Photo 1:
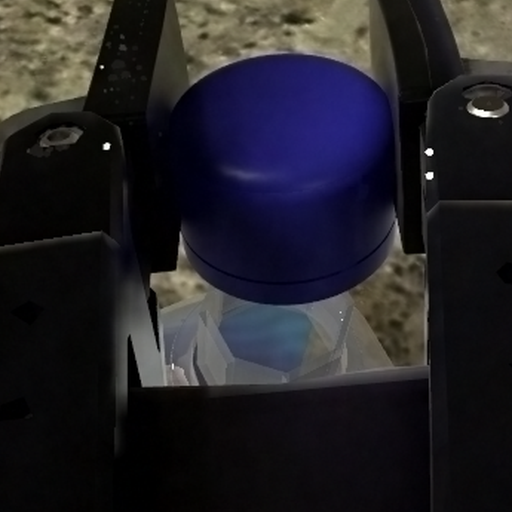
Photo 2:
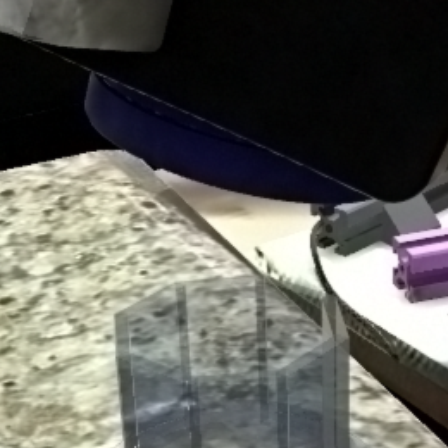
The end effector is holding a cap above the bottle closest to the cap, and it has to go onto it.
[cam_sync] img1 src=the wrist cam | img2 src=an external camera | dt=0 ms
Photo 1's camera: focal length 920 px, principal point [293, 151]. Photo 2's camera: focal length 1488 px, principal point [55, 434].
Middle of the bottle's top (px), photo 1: [278, 308]
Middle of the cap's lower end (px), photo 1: [289, 227]
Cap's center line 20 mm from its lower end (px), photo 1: [279, 108]
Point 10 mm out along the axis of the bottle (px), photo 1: [284, 274]
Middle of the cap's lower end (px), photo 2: [241, 140]
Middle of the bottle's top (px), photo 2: [227, 325]
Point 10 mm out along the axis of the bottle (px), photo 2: [223, 231]
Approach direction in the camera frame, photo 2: [0.10, 0.86, 0.51]
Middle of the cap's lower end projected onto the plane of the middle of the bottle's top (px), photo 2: [248, 328]
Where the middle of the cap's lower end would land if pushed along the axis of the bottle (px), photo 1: [277, 295]
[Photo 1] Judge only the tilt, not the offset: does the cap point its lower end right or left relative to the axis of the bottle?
Right
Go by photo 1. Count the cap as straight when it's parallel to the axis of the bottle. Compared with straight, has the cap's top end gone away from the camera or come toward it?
Away
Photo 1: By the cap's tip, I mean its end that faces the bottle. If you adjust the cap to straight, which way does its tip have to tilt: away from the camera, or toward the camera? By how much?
Away from the camera, 13 degrees
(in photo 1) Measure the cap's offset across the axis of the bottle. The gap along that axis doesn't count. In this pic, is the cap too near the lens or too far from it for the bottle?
Too far
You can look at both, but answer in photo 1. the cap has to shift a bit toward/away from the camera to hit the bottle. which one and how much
toward, 2 mm
